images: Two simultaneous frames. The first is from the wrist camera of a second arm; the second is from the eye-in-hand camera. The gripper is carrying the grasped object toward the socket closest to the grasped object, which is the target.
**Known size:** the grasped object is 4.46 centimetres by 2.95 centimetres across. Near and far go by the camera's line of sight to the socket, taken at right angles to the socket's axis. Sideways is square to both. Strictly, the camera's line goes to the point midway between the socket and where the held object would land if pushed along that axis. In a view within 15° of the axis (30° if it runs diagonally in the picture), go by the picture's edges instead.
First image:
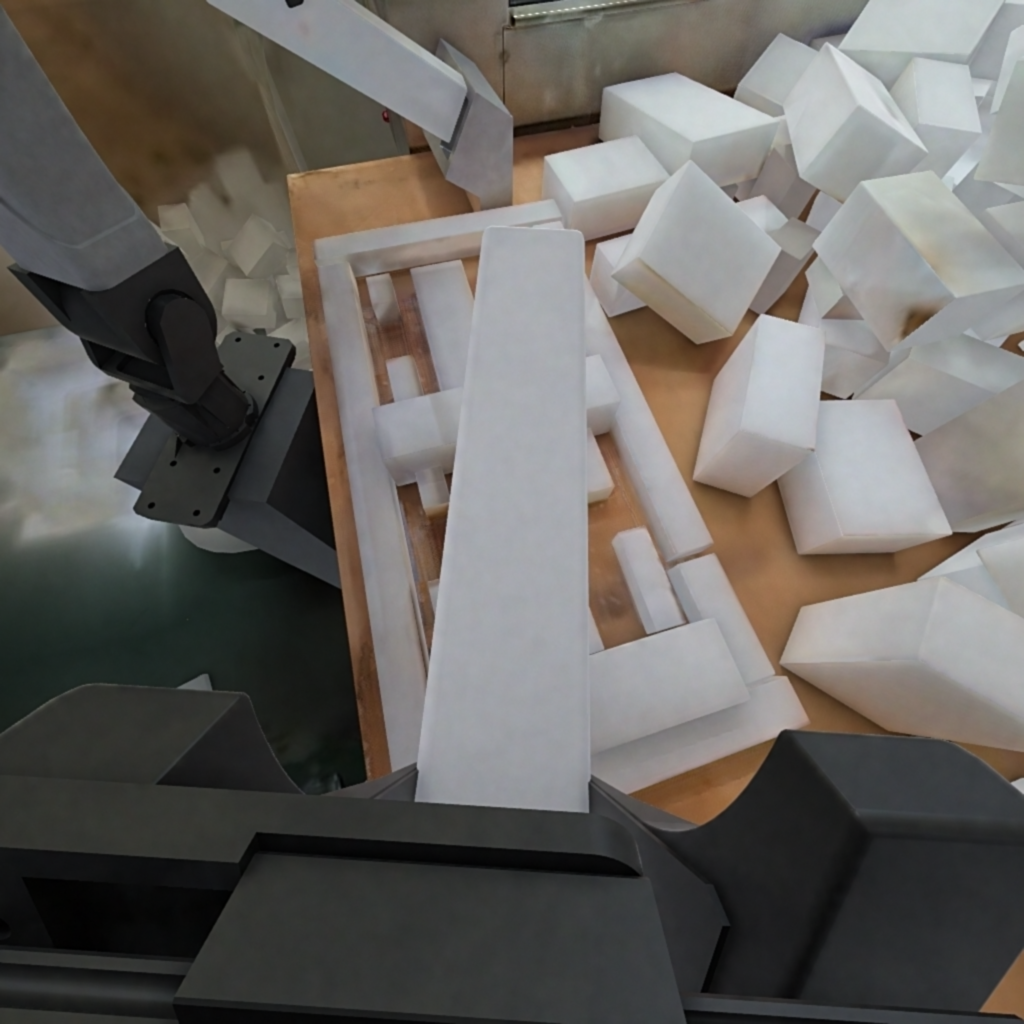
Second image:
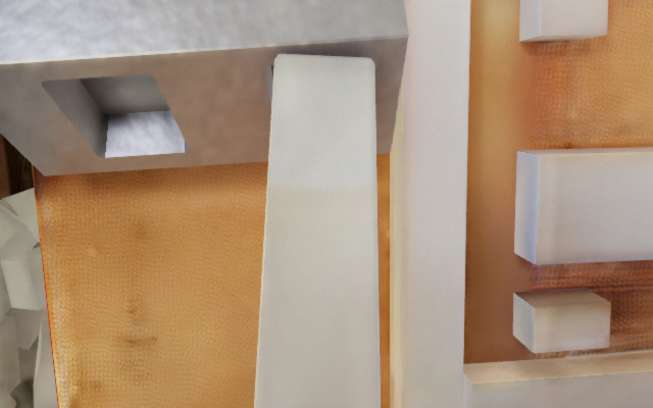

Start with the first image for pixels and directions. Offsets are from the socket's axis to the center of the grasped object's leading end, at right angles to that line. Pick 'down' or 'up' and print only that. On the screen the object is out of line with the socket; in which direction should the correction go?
down

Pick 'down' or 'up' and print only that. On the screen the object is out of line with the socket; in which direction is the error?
up

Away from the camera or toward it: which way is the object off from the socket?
toward

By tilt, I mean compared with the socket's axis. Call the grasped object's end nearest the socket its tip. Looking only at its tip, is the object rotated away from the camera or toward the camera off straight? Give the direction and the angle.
Toward the camera, 5°

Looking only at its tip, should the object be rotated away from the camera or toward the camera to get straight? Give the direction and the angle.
Away from the camera, 5°

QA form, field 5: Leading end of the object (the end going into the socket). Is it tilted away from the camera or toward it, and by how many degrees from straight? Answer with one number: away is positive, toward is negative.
-5°
